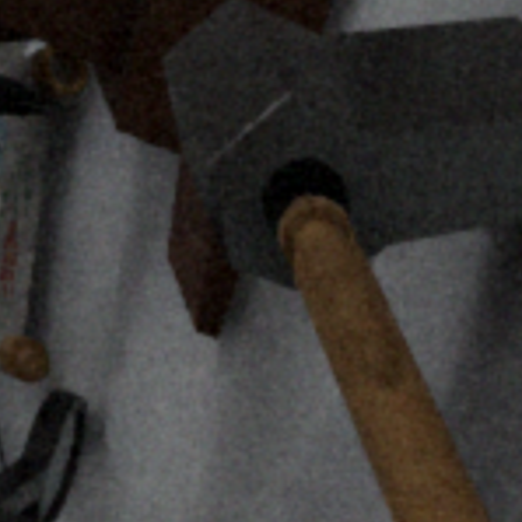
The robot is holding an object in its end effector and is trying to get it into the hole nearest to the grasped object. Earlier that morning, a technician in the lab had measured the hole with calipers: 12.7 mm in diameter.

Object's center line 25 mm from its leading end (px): (350, 313)
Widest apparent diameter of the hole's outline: 90 px
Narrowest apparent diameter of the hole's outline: 86 px
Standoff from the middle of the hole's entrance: 9.3 mm
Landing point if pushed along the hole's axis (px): (290, 183)
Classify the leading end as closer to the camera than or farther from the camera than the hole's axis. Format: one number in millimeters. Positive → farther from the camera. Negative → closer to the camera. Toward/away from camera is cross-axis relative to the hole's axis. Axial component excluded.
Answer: -3.6
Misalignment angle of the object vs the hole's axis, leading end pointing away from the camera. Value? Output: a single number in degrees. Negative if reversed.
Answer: 0
